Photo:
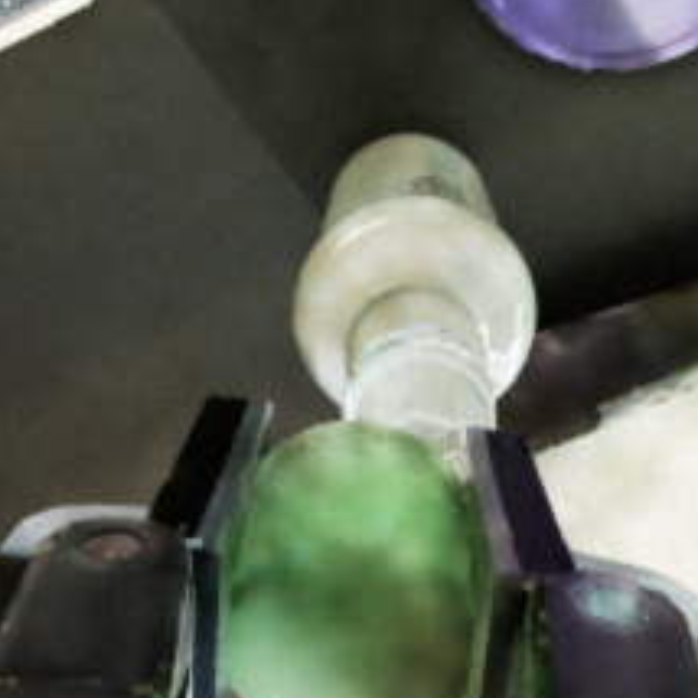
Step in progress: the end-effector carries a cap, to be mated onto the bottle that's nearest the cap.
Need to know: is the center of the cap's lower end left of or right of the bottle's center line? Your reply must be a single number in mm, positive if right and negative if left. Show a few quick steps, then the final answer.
Leading end at x=357, y=515, bottle at x=421, y=476
Gap along the axis ≈ 27.3 mm
Pushed straight on, it lands at x=363, y=413
Its miss has a component of 58.2 px left
Scale that way ≈ 7.2 px/mm
Offset = 58.2 / 7.2 = 8.1 mm
=> -8.1
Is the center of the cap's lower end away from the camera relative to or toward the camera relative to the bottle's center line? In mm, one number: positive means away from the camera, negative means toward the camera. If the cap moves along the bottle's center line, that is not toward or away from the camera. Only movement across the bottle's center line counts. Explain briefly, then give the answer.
Leading end at x=357, y=515, bottle at x=421, y=476
Gap along the axis ≈ 27.3 mm
Pushed straight on, it lands at x=363, y=413
Its miss has a component of 62.1 px toward the camera
Scale that way ≈ 6.44 px/mm
Offset = 62.1 / 6.44 = 9.6 mm
=> -9.6
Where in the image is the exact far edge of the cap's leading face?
x=358, y=602
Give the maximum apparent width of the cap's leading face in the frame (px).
220 px
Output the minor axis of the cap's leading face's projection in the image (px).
182 px
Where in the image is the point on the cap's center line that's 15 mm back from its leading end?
x=350, y=601
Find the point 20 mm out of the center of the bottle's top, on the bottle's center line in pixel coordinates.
x=426, y=554
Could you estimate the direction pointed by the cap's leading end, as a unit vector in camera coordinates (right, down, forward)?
[0.09, -0.44, 0.89]
